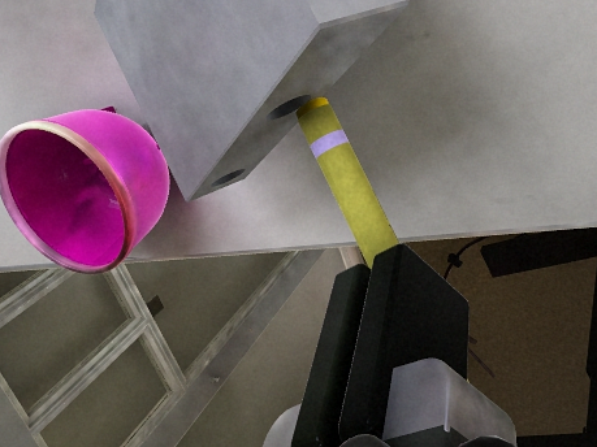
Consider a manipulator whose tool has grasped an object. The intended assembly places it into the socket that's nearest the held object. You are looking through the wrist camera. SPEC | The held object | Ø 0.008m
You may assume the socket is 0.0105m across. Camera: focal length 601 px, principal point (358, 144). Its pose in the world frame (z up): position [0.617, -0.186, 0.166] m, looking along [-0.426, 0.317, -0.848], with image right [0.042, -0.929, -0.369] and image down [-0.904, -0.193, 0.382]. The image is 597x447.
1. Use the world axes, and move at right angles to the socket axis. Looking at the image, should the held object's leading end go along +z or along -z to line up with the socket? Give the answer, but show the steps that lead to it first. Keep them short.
Move right ≈ -4.3 mm, along [0.43, -0.71, -0.55]
Move farther from the camera ≈ -4.9 mm, along [-0.55, 0.28, -0.79]
z: -4.3 × -0.55 + -4.9 × -0.79 = 6.2 mm
Answer: +z
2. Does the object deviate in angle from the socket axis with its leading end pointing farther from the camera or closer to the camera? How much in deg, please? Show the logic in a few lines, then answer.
If it were straight, the object would be seen about 77° from end-on
It's seen about 76° from end-on
Its back end leans 77 - 76 = 1° closer to the camera, so its leading end points farther from the camera
Answer: farther, 1°
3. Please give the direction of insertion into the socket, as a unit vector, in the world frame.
[0.72, 0.64, -0.27]
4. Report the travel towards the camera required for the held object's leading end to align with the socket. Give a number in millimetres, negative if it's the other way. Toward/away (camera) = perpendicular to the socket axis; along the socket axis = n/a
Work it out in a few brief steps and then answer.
Leading end at (310, 104), socket at (288, 107)
Gap along the axis ≈ 0.5 mm
Pushed straight in, it lands at (309, 102)
Its miss has a component of 5.3 px farther from the camera
Scale that way ≈ 1.08 px/mm
Offset = 5.3 / 1.08 = 4.9 mm
Answer: 4.9
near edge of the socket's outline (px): (285, 102)
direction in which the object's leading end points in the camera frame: [-0.44, -0.88, 0.15]
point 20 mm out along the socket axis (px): (333, 193)
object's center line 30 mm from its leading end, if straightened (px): (376, 229)
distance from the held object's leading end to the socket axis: 6.5 mm
